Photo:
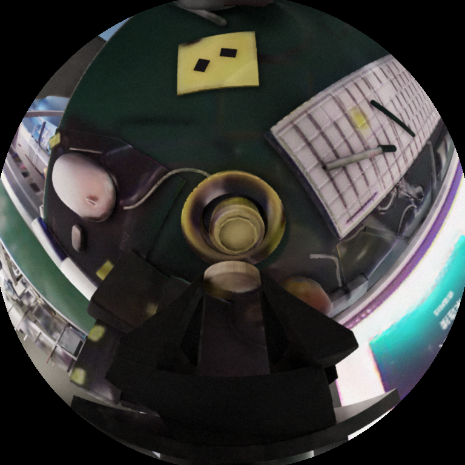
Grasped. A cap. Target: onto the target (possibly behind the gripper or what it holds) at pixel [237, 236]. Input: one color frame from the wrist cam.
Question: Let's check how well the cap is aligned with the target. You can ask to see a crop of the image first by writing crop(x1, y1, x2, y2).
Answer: crop(180, 200, 310, 330)
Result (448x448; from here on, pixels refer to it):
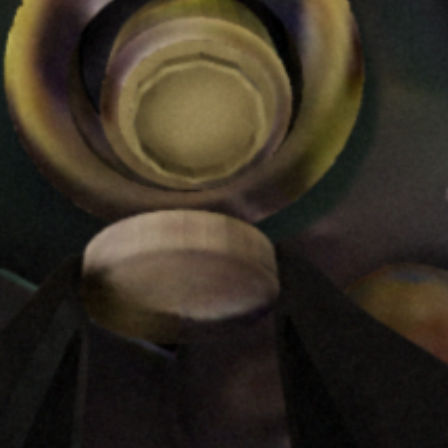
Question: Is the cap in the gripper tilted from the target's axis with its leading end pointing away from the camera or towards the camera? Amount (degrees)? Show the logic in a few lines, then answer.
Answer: Leading end at [179, 268]
10 mm back along its center line: [180, 310]
If it were straight, that would be at [180, 302]
The difference has a component of 9.0 px away from the camera
At about 3.43 px/mm, that's 9.0 / 3.43 = 2.6 mm
Its back end leans asin(2.6 / 10) = 15° that way, so its leading end points towards the camera
Answer: 15° towards
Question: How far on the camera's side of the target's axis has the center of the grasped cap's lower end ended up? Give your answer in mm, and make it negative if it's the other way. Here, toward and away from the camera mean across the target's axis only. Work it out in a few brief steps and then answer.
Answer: Leading end at [179, 268], target at [197, 125]
Gap along the axis ≈ 34.8 mm
Pushed straight on, it lands at [177, 175]
Its miss has a component of 49.2 px away from the camera
Scale that way ≈ 3.4 px/mm
Offset = 49.2 / 3.4 = 14.5 mm
Answer: -14.5
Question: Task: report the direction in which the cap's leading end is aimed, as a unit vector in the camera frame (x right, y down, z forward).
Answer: [-0.02, -0.68, 0.74]
